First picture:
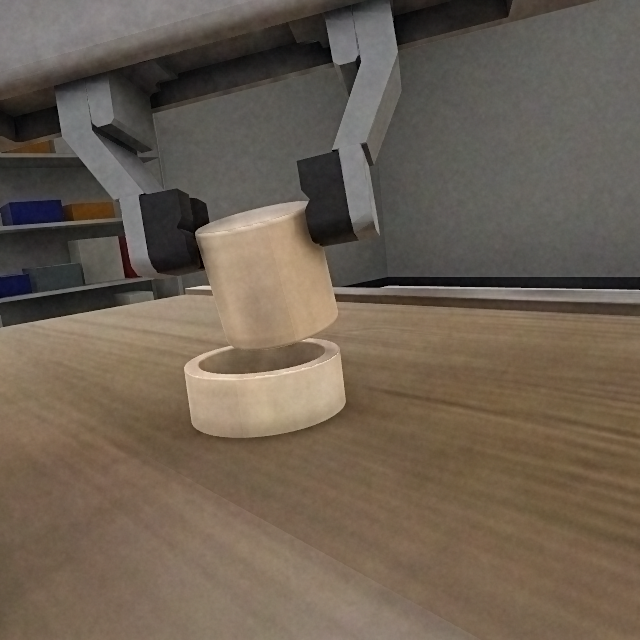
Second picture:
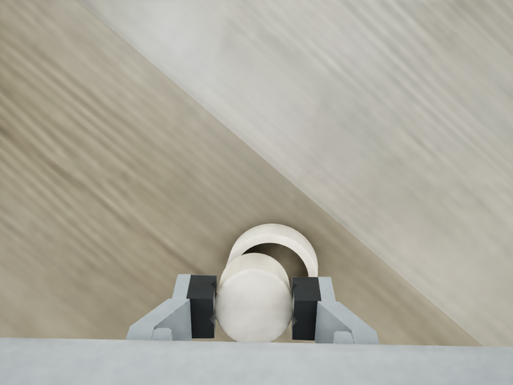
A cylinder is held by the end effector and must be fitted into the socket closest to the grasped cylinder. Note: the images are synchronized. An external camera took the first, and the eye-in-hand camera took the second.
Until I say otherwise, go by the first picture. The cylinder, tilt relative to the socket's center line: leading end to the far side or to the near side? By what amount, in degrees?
9 degrees to the far side
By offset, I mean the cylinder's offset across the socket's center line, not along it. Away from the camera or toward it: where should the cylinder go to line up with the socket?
Away from it
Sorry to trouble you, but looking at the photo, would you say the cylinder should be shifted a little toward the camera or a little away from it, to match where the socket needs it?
away
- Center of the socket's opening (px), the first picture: (262,356)
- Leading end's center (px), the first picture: (283,326)
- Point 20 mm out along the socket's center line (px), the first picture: (253,279)
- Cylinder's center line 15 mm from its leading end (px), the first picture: (268,271)
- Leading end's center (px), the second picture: (254,286)
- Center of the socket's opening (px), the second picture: (270,278)
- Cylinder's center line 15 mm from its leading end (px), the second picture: (254,297)
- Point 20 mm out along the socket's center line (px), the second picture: (266,300)
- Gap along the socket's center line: 7.2 mm
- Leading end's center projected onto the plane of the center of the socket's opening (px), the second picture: (256,279)
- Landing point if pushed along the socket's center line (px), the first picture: (286,354)
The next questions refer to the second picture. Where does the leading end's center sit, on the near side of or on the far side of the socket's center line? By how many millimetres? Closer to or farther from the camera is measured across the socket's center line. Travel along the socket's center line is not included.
1.6 mm to the far side
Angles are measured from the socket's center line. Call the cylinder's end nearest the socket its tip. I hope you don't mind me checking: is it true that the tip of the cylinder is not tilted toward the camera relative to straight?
Yes
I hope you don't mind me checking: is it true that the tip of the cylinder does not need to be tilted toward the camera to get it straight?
No
